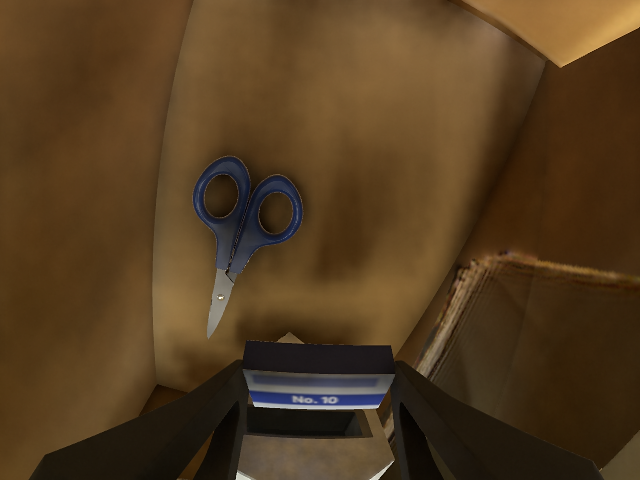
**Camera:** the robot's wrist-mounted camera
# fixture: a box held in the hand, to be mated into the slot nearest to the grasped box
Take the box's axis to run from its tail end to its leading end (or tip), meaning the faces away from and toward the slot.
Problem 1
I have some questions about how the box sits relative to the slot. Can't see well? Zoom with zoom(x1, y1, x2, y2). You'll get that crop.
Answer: zoom(180, 260, 400, 480)
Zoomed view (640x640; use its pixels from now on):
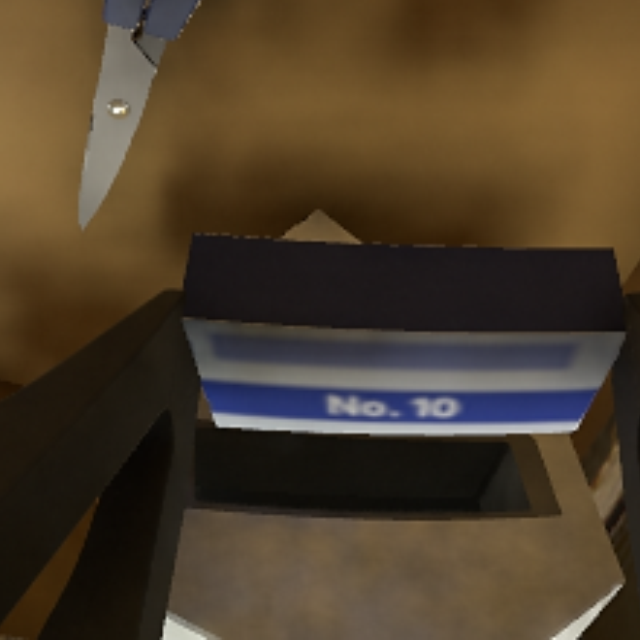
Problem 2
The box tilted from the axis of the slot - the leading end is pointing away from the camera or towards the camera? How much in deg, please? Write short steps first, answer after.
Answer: Leading end at (397, 395)
20 mm back along its center line: (404, 318)
If it were straight, that would be at (438, 294)
The difference has a component of 28.7 px towards the camera
At about 5.15 px/mm, that's 28.7 / 5.15 = 5.6 mm
Its tail end leans asin(5.6 / 20) = 16° that way, so its leading end points away from the camera
So: 16° away
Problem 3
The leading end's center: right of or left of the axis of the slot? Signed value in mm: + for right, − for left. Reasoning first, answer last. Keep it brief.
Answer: Leading end at (397, 395), slot at (364, 474)
Gap along the axis ≈ 19.4 mm
Pushed straight in, it lands at (363, 474)
Its miss has a component of 1.2 px left
Scale that way ≈ 6.65 px/mm
Offset = 1.2 / 6.65 = 0.2 mm
So: -0.2
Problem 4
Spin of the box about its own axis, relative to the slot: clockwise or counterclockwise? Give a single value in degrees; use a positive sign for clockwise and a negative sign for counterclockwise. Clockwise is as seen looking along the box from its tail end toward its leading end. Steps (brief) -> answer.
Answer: Across its leading end, its midline runs from (220, 387) to (571, 393)
Matched to the slot, that would run from (219, 407) to (567, 374)
So it's rolled about 8° clockwise
So: 8
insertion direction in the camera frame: [-0.27, 0.90, 0.34]
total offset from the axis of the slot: 0.2 mm
